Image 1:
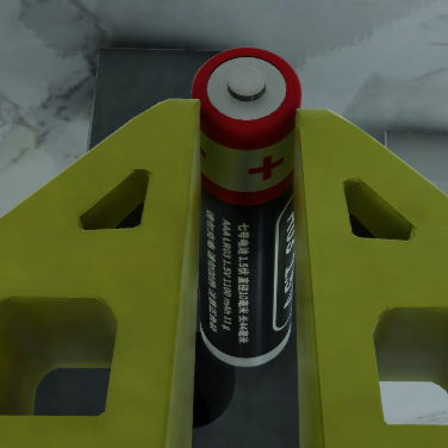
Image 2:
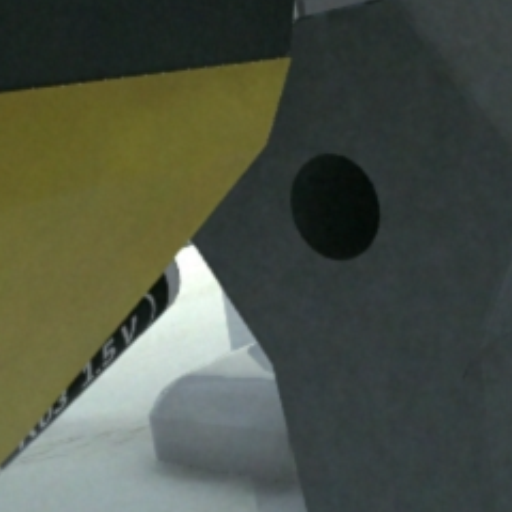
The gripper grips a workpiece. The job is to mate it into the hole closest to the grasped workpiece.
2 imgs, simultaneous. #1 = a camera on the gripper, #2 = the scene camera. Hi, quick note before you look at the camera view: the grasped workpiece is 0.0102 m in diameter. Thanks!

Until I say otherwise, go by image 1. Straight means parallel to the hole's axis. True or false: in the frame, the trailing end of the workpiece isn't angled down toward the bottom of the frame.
True

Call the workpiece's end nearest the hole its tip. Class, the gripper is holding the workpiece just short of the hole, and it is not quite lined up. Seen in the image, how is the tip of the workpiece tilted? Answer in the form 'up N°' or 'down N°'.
down 15°

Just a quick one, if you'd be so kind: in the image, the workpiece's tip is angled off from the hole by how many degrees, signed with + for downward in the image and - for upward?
+15°

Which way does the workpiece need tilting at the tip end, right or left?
Left

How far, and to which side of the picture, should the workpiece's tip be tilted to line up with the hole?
8° to the left

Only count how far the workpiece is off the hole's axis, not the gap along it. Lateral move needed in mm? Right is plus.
-3.1 mm
